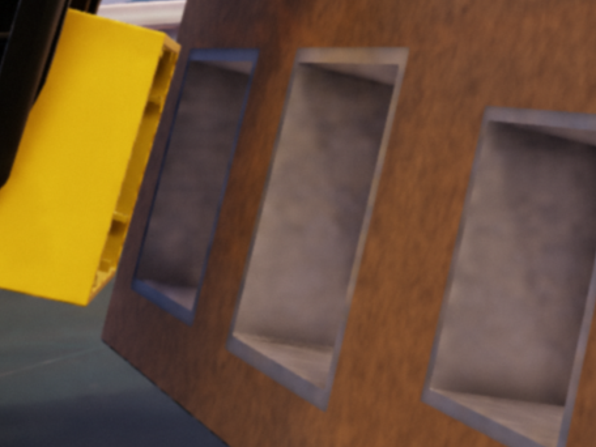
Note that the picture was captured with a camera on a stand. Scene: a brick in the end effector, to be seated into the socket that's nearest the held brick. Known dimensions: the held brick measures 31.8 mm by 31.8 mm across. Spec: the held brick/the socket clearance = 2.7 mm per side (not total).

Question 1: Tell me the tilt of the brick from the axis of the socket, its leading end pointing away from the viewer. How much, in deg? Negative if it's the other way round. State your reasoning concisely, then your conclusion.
If it were straight, the brick would be seen about 77° from end-on
It's seen about 94° from end-on
Its rear end leans 94 - 77 = 17° away from the viewer, so its leading end points toward the viewer
So: -17
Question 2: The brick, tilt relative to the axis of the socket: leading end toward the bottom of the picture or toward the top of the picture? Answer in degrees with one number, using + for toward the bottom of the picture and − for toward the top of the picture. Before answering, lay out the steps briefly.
Leading end at [138, 164]
10 mm back along its center line: [55, 144]
If it were straight, that would be at [55, 147]
The difference has a component of 3.7 px toward the top of the picture
At about 8.4 px/mm, that's 3.7 / 8.4 = 0.4 mm
Its rear end leans asin(0.4 / 10) = 2° that way, so its leading end points toward the bottom of the picture
So: 2
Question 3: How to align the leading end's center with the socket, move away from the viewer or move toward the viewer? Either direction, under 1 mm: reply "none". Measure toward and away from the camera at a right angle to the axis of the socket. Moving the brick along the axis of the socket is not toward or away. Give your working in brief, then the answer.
Leading end at [138, 164], socket at [309, 209]
Gap along the axis ≈ 19.1 mm
Pushed straight in, it lands at [286, 193]
Its miss has a component of 26.8 px away from the viewer
Scale that way ≈ 2.56 px/mm
Offset = 26.8 / 2.56 = 10.5 mm
So: toward
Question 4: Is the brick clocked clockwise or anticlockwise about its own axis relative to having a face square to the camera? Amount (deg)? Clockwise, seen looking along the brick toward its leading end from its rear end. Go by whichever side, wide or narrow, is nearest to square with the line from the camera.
3° clockwise
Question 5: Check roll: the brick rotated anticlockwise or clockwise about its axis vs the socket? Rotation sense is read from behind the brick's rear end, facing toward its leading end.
clockwise
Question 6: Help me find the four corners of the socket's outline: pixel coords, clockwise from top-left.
[298, 62], [399, 64], [324, 390], [232, 335]
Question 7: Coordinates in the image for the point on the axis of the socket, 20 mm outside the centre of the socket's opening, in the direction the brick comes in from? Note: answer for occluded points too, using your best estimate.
[148, 178]
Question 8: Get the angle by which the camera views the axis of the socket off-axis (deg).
71
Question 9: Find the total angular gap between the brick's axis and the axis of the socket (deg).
17
